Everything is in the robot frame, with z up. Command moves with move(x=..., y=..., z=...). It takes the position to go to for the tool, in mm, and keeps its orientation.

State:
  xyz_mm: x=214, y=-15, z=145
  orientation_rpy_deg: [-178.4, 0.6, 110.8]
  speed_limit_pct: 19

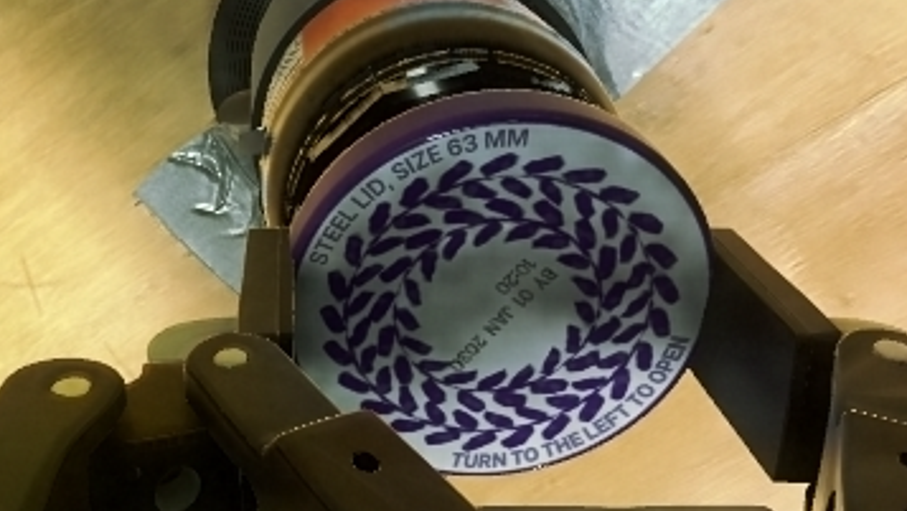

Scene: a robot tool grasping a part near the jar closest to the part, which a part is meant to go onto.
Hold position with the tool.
move(x=214, y=-15, z=145)

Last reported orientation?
[-178.4, 0.6, 110.8]
